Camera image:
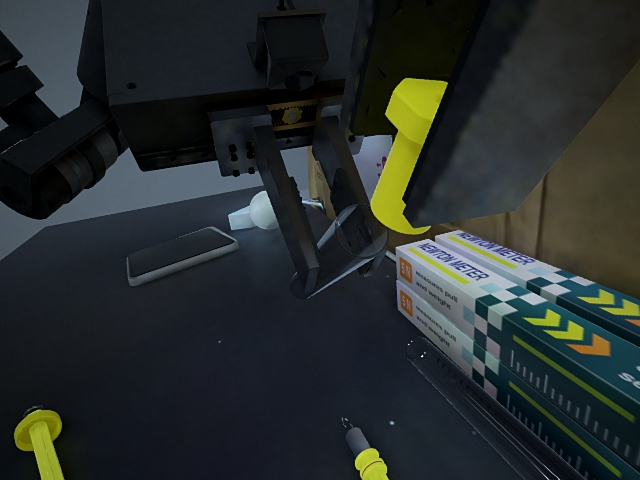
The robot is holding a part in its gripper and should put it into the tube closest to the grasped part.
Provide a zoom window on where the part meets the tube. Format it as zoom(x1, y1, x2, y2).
zoom(300, 180, 440, 320)
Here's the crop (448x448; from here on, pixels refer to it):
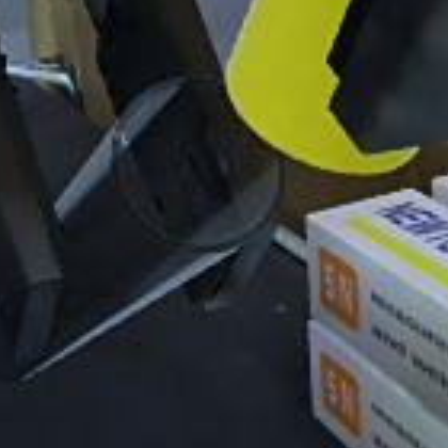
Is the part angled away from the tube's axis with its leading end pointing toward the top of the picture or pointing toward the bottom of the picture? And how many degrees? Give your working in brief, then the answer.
Leading end at [322, 104]
10 mm back along its center line: [373, 1]
If it were straight, that would be at [379, 58]
The difference has a component of 65.8 px toward the top of the picture
At about 13.19 px/mm, that's 65.8 / 13.19 = 5.0 mm
Its back end leans asin(5.0 / 10) = 30° that way, so its leading end points toward the bottom of the picture
Answer: down, 30 deg
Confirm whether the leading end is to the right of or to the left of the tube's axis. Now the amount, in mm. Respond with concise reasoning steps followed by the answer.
Leading end at [322, 104], tube at [201, 162]
Gap along the axis ≈ 28.3 mm
Pushed straight in, it lands at [211, 193]
Its miss has a component of 9.4 px to the right
Scale that way ≈ 9.45 px/mm
Offset = 9.4 / 9.45 = 1.0 mm
Answer: right, 1.0 mm
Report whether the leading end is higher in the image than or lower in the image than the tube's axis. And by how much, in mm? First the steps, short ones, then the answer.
Leading end at [322, 104], tube at [201, 162]
Gap along the axis ≈ 28.3 mm
Pushed straight in, it lands at [211, 193]
Its miss has a component of 30.7 px toward the bottom of the picture
Scale that way ≈ 9.48 px/mm
Offset = 30.7 / 9.48 = 3.2 mm
Answer: lower, 3.2 mm
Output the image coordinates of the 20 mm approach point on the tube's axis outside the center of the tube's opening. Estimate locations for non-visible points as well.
[270, 99]
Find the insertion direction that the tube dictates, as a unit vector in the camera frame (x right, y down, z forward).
[-0.18, 0.25, 0.95]
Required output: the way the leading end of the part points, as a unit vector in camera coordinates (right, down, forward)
[-0.21, 0.69, 0.69]
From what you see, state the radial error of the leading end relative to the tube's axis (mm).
3.4 mm
